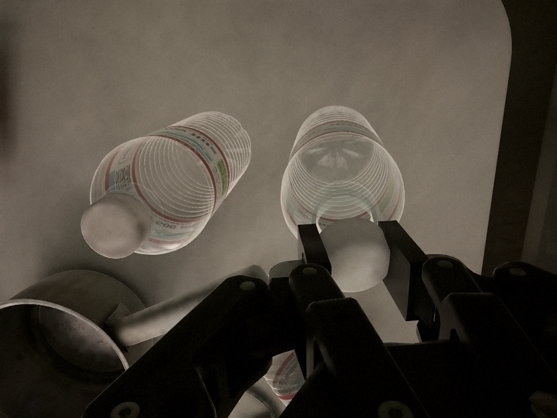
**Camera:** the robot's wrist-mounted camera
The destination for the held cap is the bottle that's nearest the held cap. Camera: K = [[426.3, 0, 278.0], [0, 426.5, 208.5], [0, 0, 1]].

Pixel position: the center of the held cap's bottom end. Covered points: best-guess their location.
(349, 247)
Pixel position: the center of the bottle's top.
(344, 221)
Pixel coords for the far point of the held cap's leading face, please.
(352, 273)
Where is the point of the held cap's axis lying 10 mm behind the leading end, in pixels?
(355, 264)
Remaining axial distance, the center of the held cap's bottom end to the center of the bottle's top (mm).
23 mm
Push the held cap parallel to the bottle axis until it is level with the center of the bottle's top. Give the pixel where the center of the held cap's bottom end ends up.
(346, 225)
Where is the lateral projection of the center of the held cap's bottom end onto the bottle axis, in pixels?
(347, 242)
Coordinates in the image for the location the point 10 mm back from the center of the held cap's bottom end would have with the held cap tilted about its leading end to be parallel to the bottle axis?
(351, 258)
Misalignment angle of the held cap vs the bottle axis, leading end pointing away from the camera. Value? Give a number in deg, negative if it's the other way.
-16
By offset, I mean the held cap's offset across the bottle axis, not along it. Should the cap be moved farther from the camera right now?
No
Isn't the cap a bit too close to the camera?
No
